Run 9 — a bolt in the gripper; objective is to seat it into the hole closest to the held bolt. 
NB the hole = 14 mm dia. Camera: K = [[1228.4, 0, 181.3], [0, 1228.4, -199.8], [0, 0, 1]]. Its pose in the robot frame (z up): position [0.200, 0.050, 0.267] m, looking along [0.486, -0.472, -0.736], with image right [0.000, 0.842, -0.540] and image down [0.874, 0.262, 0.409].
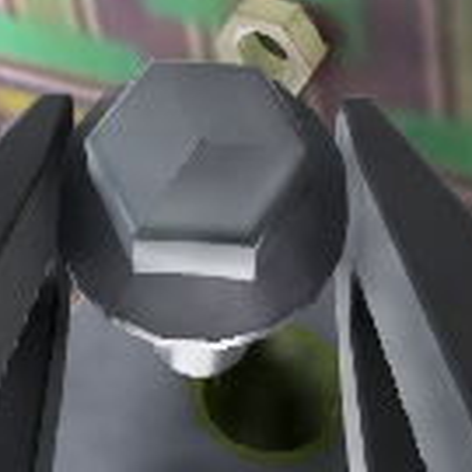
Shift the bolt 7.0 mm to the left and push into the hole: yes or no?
No. That move goes the wrong way. Tilt the bolt's rear end 16 degrees further from the camera, pivoting on its leading end. Move the bolt 7.0 mm to the right. Then push it straight in.

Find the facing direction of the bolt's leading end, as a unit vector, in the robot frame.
[0.96, -0.14, -0.24]

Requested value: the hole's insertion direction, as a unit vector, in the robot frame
[1.00, 0.00, 0.00]

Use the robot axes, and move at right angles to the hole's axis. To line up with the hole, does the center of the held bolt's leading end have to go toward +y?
yes

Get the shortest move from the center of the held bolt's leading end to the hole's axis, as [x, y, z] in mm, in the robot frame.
[0.0, 6.0, -3.6]

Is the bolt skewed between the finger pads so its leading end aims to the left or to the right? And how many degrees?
0 degrees

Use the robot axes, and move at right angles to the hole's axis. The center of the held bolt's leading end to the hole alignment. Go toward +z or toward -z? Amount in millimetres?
-z, 3.6 mm
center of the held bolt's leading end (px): (201, 327)
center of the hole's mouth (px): (269, 388)
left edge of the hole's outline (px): (201, 384)
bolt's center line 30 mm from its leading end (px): (200, 178)
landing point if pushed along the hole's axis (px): (200, 387)
